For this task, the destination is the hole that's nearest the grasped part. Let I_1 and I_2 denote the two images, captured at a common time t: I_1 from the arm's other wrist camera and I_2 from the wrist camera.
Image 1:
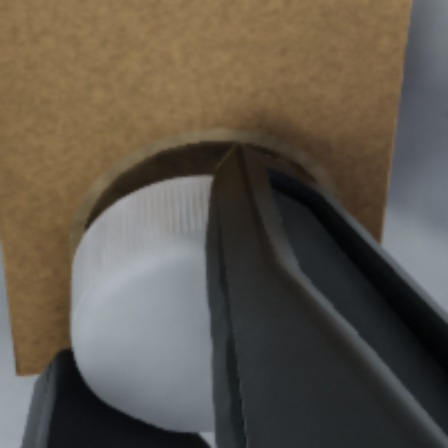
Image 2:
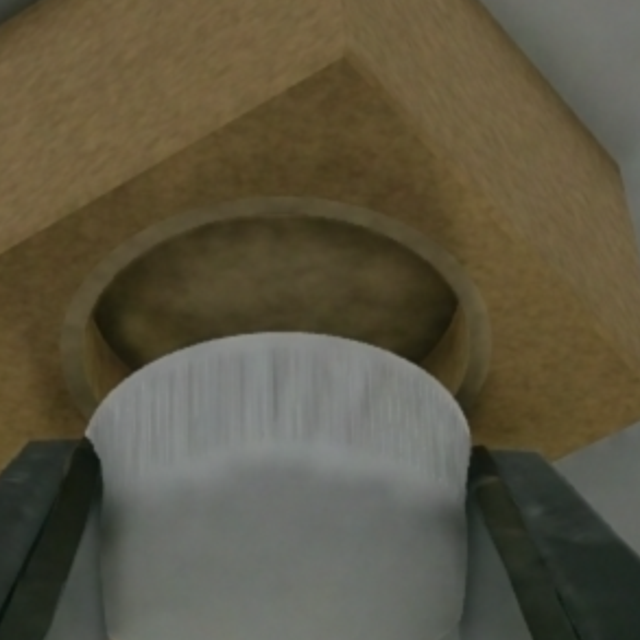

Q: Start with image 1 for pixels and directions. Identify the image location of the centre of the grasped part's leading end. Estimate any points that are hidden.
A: (200, 276)
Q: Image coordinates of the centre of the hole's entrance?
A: (209, 240)
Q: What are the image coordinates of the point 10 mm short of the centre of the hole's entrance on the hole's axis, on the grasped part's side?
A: (219, 299)
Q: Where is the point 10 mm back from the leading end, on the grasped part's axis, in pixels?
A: (205, 338)
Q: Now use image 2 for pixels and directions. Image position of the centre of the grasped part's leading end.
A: (276, 455)
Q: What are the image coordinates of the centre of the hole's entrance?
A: (276, 355)
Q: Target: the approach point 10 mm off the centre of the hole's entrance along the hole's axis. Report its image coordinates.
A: (279, 459)
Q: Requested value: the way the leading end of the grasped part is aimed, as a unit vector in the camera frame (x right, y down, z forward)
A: [-0.03, -0.68, 0.74]
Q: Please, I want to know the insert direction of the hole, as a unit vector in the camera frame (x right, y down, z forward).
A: [-0.03, -0.63, 0.78]
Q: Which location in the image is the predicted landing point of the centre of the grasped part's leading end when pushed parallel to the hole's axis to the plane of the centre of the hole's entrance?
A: (274, 377)
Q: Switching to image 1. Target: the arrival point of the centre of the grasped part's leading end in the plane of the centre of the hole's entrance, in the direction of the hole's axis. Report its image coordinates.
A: (193, 231)
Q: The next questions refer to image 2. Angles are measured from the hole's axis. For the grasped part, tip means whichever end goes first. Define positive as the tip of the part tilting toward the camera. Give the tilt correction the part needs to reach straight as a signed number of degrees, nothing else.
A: -3.8
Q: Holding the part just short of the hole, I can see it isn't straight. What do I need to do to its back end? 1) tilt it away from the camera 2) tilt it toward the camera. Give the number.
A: 2
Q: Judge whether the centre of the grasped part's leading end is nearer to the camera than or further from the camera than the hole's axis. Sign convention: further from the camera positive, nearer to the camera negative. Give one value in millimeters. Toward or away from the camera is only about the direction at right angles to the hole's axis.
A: 2.4
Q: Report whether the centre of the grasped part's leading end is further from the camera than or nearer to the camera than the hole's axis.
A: further
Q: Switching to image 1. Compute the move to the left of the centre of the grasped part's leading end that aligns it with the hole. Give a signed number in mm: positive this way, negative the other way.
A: -1.7
